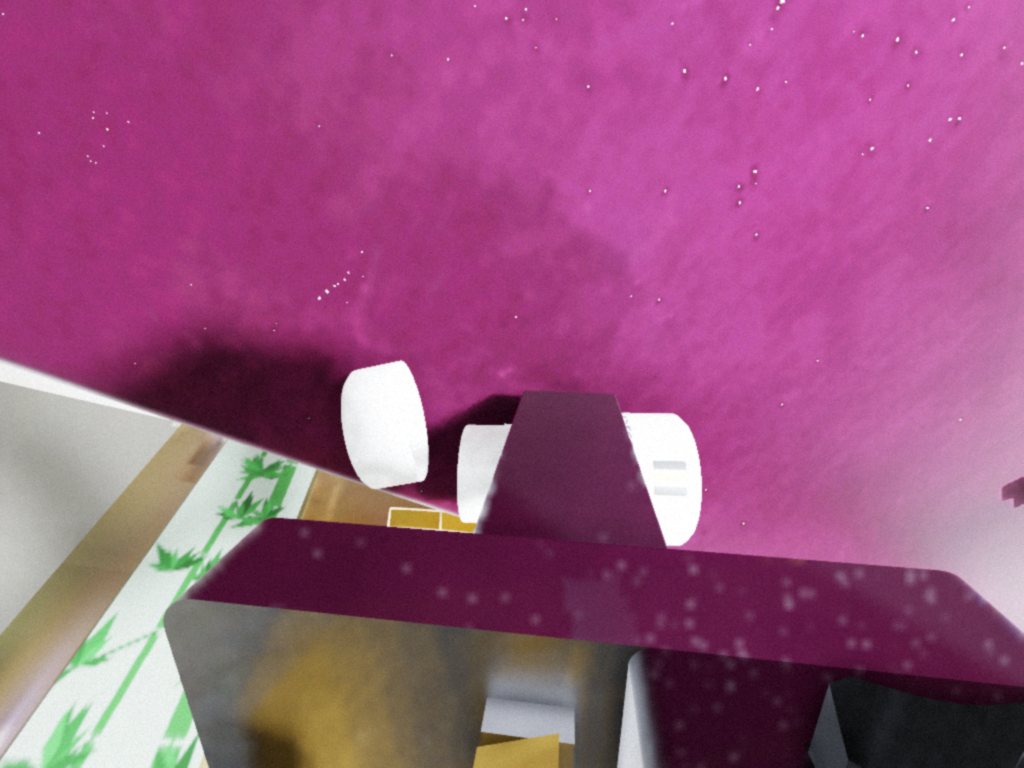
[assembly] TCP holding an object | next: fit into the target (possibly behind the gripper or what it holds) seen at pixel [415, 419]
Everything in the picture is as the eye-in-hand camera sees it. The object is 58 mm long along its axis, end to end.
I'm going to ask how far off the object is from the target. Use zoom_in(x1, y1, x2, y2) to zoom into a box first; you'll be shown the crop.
zoom_in(380, 240, 820, 680)
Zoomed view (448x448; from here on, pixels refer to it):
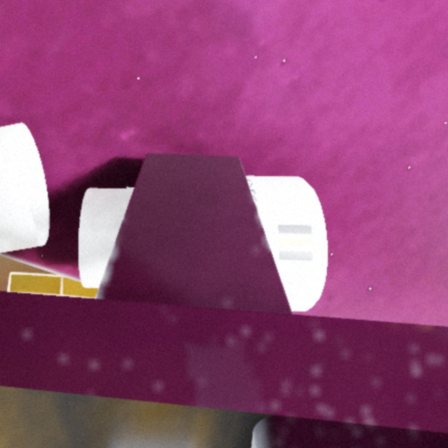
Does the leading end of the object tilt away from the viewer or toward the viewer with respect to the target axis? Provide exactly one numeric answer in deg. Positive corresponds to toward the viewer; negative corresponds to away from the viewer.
-4
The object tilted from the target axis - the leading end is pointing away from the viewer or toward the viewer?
away
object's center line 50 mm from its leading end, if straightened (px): [268, 201]
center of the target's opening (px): [35, 183]
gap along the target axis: 9.3 mm
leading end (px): [86, 236]
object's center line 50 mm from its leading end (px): [276, 241]
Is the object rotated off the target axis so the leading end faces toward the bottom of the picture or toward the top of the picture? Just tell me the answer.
up
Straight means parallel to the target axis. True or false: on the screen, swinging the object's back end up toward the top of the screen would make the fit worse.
False
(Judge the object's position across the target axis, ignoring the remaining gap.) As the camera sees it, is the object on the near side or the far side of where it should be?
the far side
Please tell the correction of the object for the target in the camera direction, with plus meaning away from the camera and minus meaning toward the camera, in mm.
-8.5 mm
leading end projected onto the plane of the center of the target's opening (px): [52, 243]
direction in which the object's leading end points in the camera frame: [-1.00, -0.01, 0.05]
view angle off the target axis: 79 deg
